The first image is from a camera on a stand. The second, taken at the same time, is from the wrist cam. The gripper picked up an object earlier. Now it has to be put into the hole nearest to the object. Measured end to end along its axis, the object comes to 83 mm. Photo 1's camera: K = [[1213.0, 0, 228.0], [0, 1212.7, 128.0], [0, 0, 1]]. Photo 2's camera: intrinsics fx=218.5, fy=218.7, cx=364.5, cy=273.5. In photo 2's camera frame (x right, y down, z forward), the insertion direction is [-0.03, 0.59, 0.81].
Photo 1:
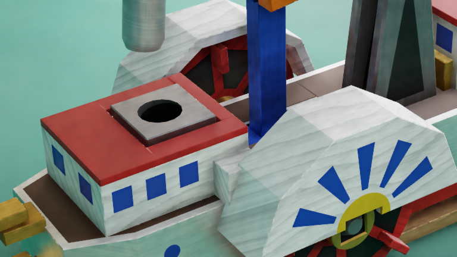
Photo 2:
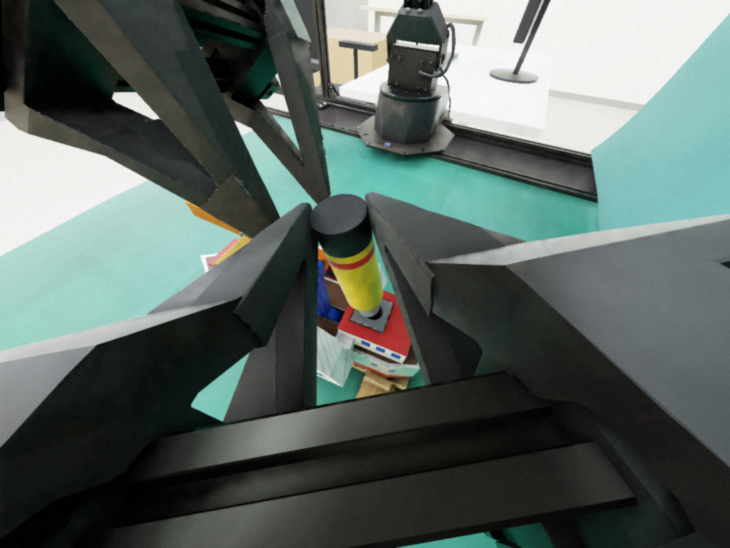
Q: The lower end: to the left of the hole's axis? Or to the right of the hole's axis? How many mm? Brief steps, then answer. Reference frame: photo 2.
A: Lower end at (369, 309), hole at (373, 311)
Gap along the axis ≈ 19.8 mm
Pushed straight in, it lands at (368, 321)
Its miss has a component of 3.8 px to the left
Scale that way ≈ 1.32 px/mm
Offset = 3.8 / 1.32 = 2.9 mm
=> 2.9 mm left
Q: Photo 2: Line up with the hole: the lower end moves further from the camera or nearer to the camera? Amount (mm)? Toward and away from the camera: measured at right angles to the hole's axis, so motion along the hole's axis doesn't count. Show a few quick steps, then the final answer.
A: Photo 2: lower end at (369, 309), hole at (373, 311)
Photo 1: lower end at (143, 46), hole at (159, 110)
Let g be the gap along the axis, d the offset away from photo 2's camera, and s the offset to the right in photo 2
s ≈ -2.9 mm
In photo 2 it looks 0.9 mm out along the axis: 0.45 g + 0.89 d + 0.02 s = 0.9
In photo 1 it looks 21.4 mm out along the axis: 0.86 g - 0.38 d - 0.35 s = 21.4
Solving: g = 19.8 mm, d = -8.9 mm
=> 8.9 mm further
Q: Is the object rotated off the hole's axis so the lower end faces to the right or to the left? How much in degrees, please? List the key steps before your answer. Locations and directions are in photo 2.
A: Lower end at (369, 309)
50 mm back along its center line: (355, 265)
If it were straight, that would be at (374, 262)
The difference has a component of 18.1 px to the left
At about 2.04 px/mm, that's 18.1 / 2.04 = 8.9 mm
Its top leans asin(8.9 / 50) = 10° that way, so its lower end points to the right
=> 10° right
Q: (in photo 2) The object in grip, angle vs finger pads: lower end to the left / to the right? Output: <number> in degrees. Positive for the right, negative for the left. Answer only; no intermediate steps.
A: 2
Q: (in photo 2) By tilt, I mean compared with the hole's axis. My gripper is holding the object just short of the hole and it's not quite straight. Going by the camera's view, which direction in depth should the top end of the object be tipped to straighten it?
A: Away from the camera
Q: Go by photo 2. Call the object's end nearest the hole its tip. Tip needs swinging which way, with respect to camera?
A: Toward the camera.
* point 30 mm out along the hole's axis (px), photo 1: (153, 29)
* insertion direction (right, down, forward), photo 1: [0.04, 0.85, 0.53]
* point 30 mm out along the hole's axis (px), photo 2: (376, 290)
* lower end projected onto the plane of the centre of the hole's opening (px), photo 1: (147, 98)
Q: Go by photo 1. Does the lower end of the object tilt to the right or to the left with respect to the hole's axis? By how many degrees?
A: 6° left
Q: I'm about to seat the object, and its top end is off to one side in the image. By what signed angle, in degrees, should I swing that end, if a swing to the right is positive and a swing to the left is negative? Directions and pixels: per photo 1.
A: -6°
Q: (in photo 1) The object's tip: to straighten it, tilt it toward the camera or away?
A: Away, by 9°.
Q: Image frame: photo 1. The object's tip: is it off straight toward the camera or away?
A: Toward, by 9°.
